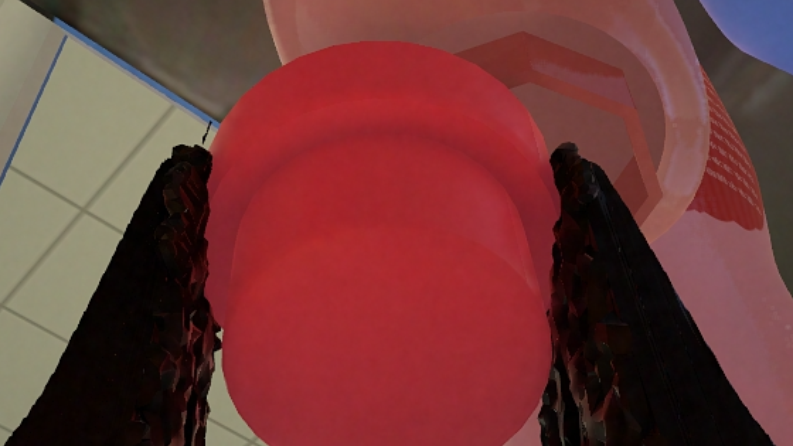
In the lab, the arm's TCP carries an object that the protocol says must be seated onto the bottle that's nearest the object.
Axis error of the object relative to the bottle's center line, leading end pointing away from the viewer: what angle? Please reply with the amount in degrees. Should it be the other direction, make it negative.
7
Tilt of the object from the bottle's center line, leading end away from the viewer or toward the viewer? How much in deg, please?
Away, 7°
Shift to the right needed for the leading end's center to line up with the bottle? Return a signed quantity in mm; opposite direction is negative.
15
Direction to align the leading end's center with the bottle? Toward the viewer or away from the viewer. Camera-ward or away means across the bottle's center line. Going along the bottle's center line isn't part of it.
Away
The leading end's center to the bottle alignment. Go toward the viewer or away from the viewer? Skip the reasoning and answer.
Away
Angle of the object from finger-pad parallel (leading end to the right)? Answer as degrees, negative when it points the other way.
0
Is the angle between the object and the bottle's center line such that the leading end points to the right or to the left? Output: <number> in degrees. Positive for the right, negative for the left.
-1
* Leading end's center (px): (376, 203)
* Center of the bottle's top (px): (515, 193)
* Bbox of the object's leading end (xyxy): [201, 41, 552, 343]
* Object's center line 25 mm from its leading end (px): (385, 354)
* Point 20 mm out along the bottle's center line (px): (540, 324)
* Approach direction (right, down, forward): [0.03, -0.58, 0.82]
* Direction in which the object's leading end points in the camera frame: [0.02, -0.48, 0.88]
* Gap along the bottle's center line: 4 mm
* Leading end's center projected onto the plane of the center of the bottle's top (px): (375, 182)
